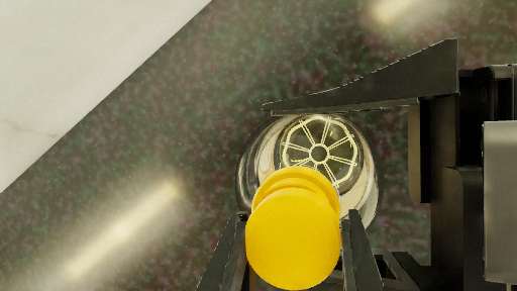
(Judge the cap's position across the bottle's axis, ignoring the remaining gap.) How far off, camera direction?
3 mm too far from the camera.
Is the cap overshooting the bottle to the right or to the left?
right
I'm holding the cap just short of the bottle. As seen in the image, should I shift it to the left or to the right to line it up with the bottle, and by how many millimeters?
To the left, 2 mm
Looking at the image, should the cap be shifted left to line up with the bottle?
Yes
